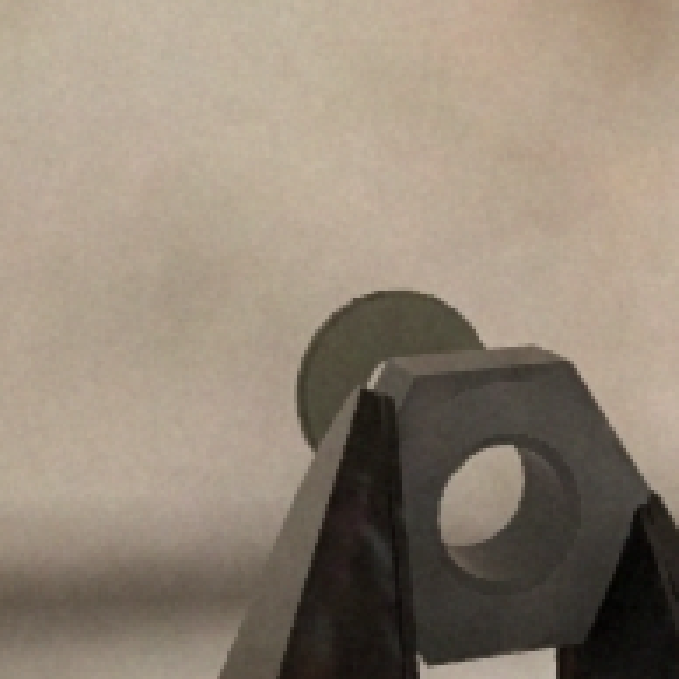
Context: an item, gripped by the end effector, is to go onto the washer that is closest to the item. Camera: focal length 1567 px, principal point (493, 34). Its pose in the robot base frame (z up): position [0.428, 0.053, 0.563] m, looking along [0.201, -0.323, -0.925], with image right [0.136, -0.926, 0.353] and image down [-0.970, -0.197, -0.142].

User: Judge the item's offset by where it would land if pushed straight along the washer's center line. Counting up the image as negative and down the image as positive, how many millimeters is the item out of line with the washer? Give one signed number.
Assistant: +4.4 mm
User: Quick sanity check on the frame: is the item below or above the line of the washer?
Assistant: Below
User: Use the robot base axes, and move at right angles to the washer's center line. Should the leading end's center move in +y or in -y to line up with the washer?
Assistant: -y
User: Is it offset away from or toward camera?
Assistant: Toward
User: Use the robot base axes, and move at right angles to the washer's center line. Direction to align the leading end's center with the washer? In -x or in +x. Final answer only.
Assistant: +x
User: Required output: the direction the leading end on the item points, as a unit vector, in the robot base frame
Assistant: [0.10, -0.04, -0.99]
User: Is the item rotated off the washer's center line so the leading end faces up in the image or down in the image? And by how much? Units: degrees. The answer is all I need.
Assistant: up, 6 deg
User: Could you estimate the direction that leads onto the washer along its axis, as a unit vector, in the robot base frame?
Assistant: [0.00, 0.00, -1.00]
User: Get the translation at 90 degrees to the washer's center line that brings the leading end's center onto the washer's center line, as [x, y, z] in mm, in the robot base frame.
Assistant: [3.5, -6.2, 0.0]
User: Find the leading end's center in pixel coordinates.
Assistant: (463, 481)
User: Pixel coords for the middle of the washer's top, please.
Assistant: (400, 392)
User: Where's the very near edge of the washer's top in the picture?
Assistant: (305, 364)
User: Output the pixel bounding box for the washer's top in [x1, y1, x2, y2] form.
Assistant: [301, 289, 495, 496]
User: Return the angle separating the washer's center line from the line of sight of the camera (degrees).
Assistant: 18 deg
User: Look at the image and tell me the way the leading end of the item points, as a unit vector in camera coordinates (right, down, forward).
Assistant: [-0.30, 0.05, 0.95]
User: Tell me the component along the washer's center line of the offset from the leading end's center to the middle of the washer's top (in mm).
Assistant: 33.5 mm
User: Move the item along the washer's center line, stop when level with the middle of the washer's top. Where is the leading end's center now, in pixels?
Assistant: (317, 428)
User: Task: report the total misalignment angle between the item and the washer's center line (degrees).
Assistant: 6 deg
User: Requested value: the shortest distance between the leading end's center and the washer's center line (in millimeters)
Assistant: 7.1 mm
